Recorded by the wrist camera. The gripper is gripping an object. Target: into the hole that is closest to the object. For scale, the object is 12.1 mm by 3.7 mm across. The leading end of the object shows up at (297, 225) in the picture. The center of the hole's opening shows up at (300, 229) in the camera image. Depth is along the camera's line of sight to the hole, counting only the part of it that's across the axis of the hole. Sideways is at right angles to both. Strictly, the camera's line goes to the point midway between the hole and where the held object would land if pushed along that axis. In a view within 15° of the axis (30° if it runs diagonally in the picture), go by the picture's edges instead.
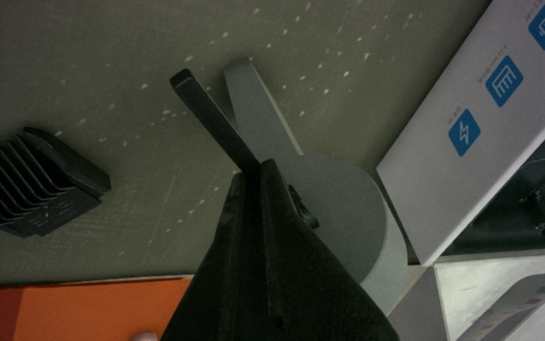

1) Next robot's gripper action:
Turn the object 10° clockwise, as seen from its back end. Then guide it straight in.
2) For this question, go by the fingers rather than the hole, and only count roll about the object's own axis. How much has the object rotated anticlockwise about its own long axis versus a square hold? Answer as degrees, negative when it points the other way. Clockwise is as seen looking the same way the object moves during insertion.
17
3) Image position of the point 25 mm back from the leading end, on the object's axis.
(269, 189)
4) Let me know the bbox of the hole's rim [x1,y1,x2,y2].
[280, 215, 320, 243]
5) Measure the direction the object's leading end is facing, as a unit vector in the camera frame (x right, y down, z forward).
[0.36, 0.48, 0.80]
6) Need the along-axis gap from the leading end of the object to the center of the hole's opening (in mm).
3
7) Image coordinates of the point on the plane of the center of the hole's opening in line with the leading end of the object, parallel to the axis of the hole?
(300, 229)
